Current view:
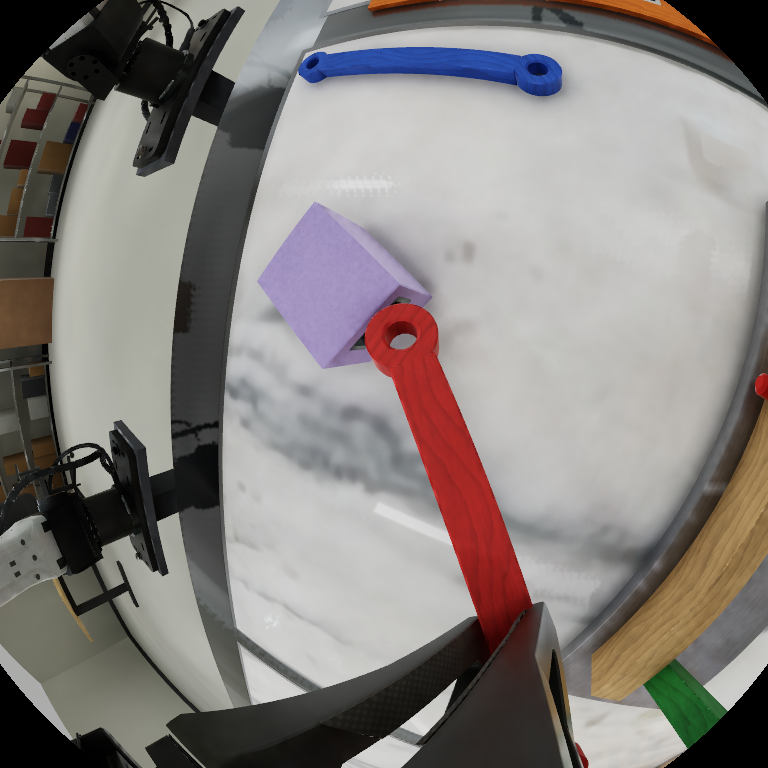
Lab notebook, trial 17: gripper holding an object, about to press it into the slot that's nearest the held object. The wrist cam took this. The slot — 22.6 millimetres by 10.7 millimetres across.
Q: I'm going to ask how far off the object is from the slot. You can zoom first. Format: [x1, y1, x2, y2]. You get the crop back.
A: [200, 170, 590, 560]
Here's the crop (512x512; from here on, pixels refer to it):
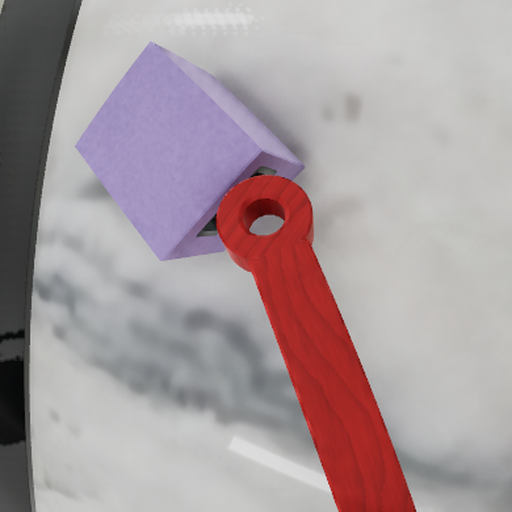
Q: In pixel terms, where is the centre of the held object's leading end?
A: (251, 188)
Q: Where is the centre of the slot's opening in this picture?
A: (236, 203)
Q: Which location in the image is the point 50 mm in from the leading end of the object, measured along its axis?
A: (329, 383)
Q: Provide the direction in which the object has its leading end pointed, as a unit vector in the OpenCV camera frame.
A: [-0.31, -0.87, 0.38]
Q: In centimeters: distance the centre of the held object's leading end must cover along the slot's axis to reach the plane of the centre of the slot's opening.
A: 0.41 cm
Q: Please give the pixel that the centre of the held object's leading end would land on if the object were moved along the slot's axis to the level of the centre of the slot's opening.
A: (240, 176)
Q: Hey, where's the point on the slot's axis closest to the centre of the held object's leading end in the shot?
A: (246, 213)
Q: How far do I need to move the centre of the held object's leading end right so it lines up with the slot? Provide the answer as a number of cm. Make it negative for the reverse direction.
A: -0.54
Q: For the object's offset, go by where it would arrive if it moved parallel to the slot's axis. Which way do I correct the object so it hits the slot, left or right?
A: left
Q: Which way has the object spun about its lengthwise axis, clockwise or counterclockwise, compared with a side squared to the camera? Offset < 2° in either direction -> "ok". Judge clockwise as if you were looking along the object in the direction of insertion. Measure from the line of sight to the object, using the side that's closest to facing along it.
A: Clockwise
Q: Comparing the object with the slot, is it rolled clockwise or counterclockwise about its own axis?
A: Clockwise
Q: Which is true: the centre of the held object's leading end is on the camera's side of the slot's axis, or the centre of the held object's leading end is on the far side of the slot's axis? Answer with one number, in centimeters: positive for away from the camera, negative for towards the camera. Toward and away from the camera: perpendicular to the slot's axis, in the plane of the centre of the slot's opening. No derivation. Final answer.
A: -1.31
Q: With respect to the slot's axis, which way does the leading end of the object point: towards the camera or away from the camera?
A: Away
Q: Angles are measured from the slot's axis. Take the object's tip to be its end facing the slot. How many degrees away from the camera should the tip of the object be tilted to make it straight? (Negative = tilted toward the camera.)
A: -15°
